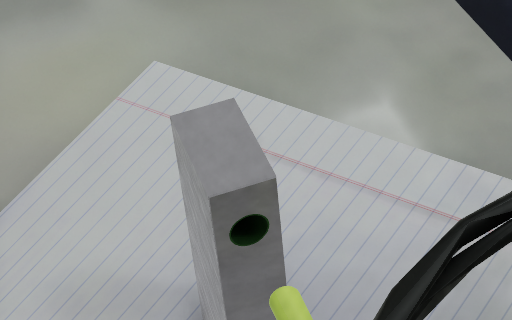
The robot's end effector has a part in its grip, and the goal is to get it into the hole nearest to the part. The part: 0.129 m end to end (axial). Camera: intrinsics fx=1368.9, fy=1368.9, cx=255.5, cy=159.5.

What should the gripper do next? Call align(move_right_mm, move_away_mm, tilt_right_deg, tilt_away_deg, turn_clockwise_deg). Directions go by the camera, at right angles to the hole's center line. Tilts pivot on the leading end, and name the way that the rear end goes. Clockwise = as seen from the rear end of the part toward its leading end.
align(-0.2, -4.2, 0, 0, 0)
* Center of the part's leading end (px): (282, 294)
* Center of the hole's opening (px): (249, 230)
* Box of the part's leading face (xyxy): [267, 283, 297, 306]
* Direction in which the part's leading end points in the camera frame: [-0.32, -0.62, 0.72]
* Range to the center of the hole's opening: 47.7 cm
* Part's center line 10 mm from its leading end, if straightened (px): (292, 315)
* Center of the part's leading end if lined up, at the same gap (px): (278, 287)
